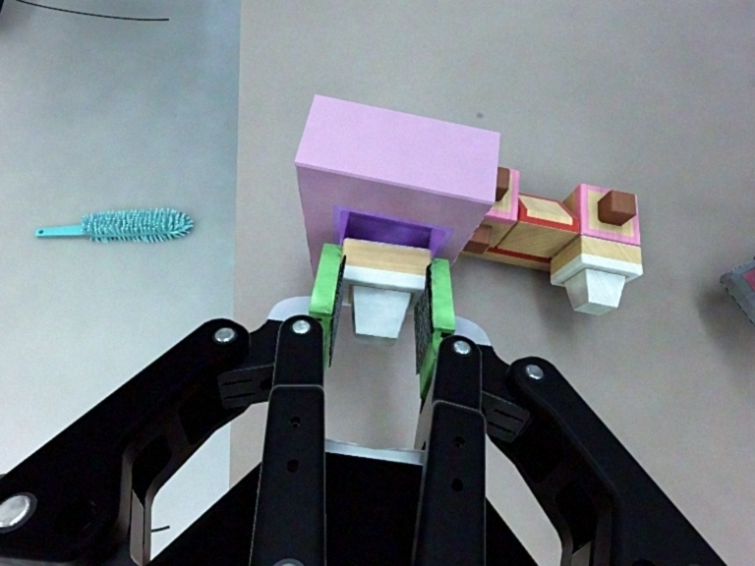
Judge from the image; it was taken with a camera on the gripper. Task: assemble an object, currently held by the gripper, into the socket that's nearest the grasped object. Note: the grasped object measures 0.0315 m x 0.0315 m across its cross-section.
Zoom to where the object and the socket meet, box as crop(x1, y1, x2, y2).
crop(300, 150, 510, 360)
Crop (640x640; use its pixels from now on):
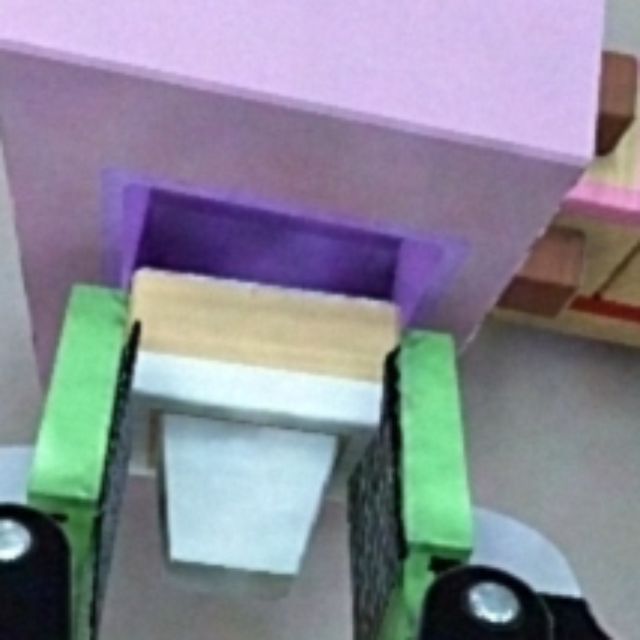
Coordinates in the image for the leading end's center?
(256, 335)
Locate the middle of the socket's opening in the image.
(266, 287)
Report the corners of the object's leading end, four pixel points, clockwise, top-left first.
(134, 262), (404, 300), (356, 395), (133, 365)
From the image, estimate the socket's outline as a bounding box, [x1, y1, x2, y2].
[121, 181, 448, 371]
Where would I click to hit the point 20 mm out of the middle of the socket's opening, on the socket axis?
(239, 434)
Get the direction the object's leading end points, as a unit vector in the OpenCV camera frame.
[0.11, -0.93, 0.35]
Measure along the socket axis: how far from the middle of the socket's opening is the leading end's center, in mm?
5.3 mm
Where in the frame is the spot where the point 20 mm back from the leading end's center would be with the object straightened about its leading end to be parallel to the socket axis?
(229, 484)
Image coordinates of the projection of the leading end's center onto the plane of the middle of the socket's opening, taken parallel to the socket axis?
(263, 298)
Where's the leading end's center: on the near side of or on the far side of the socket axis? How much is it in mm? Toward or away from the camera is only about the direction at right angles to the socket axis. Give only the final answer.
3.3 mm to the far side
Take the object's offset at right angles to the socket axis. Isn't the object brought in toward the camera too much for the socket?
No
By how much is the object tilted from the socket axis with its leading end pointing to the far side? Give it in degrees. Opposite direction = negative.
-0.7
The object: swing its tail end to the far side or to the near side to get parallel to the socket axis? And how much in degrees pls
0.7° to the near side
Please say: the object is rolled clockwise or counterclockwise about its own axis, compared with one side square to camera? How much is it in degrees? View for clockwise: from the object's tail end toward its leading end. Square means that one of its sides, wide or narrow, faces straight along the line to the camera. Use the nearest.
3.0° clockwise
